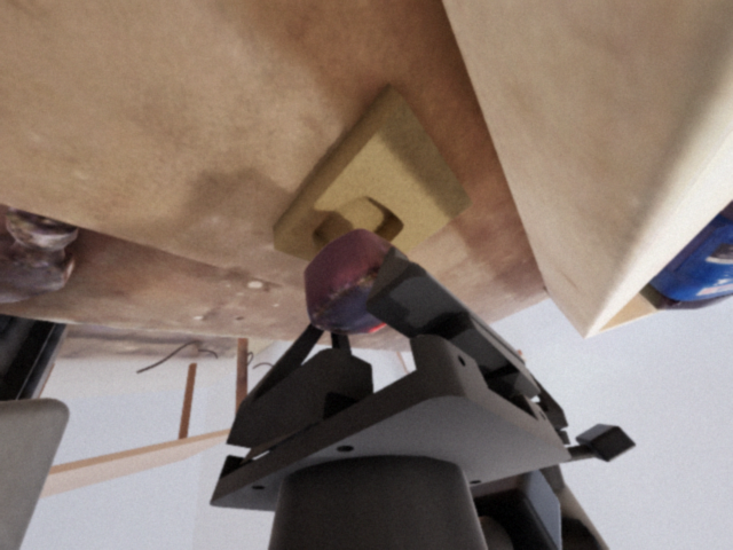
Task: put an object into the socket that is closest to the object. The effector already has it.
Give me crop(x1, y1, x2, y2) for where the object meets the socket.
crop(230, 150, 450, 370)
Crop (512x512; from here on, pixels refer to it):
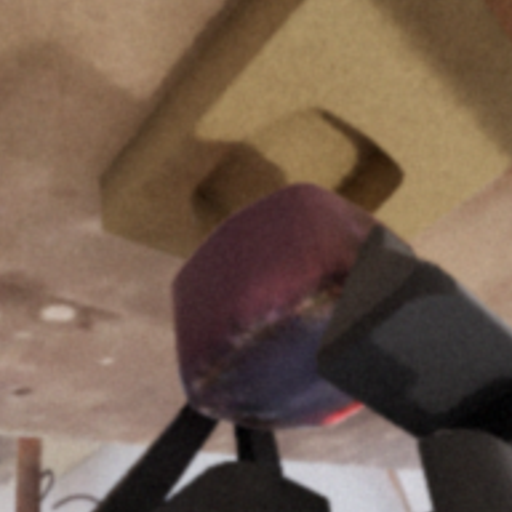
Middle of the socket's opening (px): (301, 198)
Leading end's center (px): (295, 273)
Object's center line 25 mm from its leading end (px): (316, 338)
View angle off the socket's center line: 48°
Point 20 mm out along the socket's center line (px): (316, 242)
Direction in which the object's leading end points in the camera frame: [-0.26, -0.73, 0.63]
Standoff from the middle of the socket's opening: 31.1 mm
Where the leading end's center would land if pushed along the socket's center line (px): (272, 200)
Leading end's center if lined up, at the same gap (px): (326, 269)
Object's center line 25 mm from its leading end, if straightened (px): (317, 344)

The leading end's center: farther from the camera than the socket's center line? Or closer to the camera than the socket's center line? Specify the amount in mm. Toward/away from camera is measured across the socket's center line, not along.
Closer, 3.5 mm

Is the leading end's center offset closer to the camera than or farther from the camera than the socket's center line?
Closer

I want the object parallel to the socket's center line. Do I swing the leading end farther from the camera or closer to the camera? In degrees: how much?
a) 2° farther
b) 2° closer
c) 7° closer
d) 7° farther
c

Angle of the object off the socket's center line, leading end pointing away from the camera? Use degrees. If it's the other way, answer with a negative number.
7
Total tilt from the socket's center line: 7°
